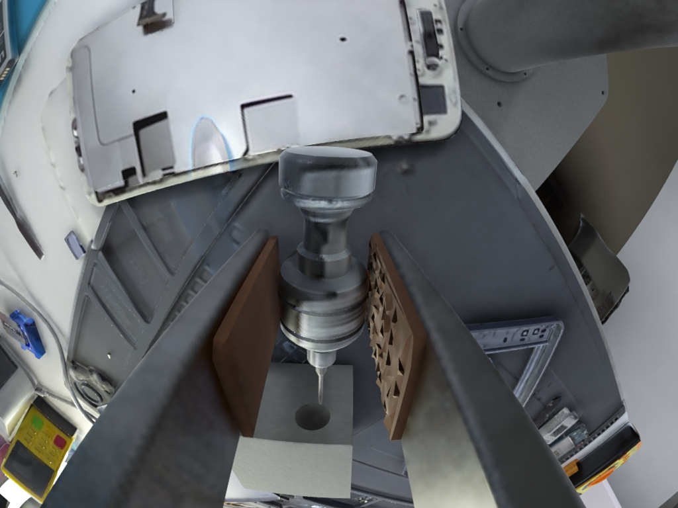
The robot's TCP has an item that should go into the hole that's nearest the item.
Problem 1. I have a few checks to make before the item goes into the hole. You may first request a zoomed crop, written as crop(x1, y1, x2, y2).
crop(220, 280, 400, 460)
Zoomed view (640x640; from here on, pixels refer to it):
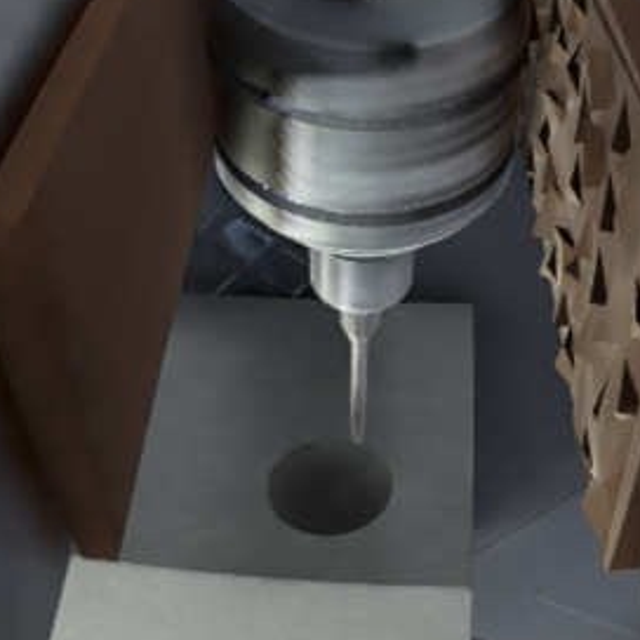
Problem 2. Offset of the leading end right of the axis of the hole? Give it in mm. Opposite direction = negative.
4
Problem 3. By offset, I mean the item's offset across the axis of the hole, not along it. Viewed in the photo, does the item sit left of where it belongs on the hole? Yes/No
No
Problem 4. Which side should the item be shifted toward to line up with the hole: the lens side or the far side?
the lens side
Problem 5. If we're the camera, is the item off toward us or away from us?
away from us
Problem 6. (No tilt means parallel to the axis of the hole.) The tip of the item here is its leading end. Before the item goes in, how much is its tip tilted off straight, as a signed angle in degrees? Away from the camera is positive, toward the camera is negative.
+4°
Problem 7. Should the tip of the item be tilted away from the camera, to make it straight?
No
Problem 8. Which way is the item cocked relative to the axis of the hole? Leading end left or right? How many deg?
Left, 3°
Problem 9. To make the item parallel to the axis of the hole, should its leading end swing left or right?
Right
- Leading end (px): [357, 442]
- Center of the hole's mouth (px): [329, 485]
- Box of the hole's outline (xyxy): [266, 439, 393, 536]
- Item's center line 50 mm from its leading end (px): [367, 82]
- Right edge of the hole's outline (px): [392, 480]
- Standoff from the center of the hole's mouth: 6 mm
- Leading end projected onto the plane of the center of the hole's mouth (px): [360, 475]
